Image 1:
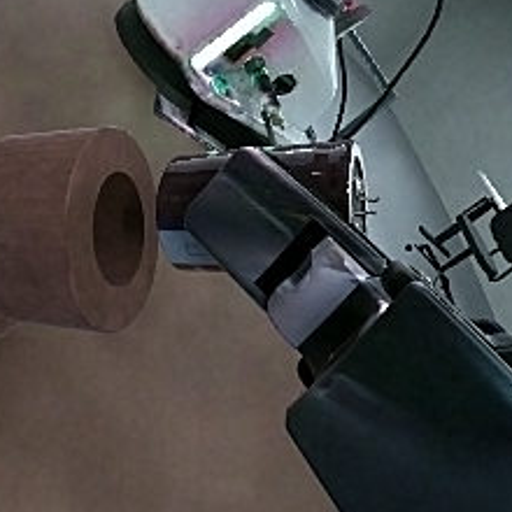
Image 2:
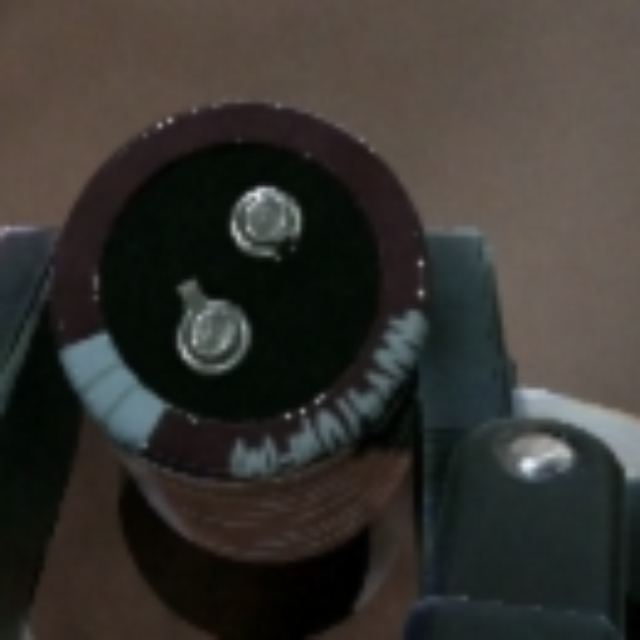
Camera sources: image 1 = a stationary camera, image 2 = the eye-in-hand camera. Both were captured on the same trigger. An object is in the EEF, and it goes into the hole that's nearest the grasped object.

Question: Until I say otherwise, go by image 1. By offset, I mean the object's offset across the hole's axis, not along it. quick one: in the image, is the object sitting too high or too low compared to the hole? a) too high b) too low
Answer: a

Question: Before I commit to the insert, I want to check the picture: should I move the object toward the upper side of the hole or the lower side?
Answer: Move it toward the lower side in the picture.

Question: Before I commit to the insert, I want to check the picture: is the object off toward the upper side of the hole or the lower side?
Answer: It's off toward the upper side in the picture.

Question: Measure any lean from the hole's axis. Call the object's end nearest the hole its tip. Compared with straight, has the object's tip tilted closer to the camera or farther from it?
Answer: Farther from the camera.
